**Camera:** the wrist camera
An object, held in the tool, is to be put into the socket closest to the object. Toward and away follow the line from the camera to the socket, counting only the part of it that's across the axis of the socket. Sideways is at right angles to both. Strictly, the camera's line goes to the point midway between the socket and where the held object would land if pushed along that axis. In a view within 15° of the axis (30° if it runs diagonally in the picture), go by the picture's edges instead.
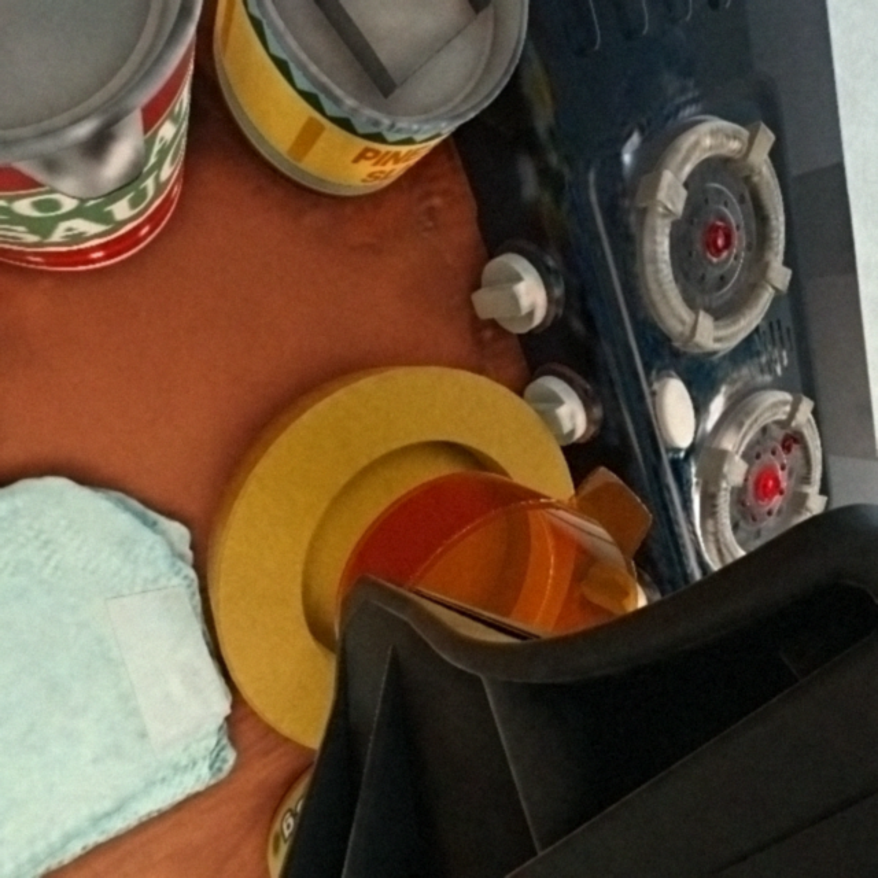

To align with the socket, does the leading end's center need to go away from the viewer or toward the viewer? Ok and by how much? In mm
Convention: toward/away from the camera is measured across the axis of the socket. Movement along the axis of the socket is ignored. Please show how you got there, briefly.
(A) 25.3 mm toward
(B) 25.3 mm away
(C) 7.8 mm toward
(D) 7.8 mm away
Leading end at (455, 589), socket at (429, 566)
Gap along the axis ≈ 9.1 mm
Pushed straight in, it lands at (442, 579)
Its miss has a component of 18.4 px away from the viewer
Scale that way ≈ 2.35 px/mm
Offset = 18.4 / 2.35 = 7.8 mm
Final answer: C
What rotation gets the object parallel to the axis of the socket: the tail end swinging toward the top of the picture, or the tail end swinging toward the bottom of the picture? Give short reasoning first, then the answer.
Leading end at (455, 589)
10 mm back along its center line: (470, 604)
If it were straight, that would be at (471, 602)
The difference has a component of 2.5 px toward the bottom of the picture
At about 3.21 px/mm, that's 2.5 / 3.21 = 0.8 mm
Its tail end leans asin(0.8 / 10) = 5° that way, so its leading end points toward the top of the picture
Final answer: Up
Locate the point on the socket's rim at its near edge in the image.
(335, 493)
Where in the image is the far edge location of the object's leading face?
(523, 642)
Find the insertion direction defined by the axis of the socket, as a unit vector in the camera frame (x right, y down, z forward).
[-0.47, -0.13, 0.87]
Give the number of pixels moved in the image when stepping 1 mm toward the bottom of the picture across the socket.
3.0
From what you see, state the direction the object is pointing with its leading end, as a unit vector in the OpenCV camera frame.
[-0.45, -0.21, 0.87]
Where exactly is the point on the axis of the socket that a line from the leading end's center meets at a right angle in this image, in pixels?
(442, 576)
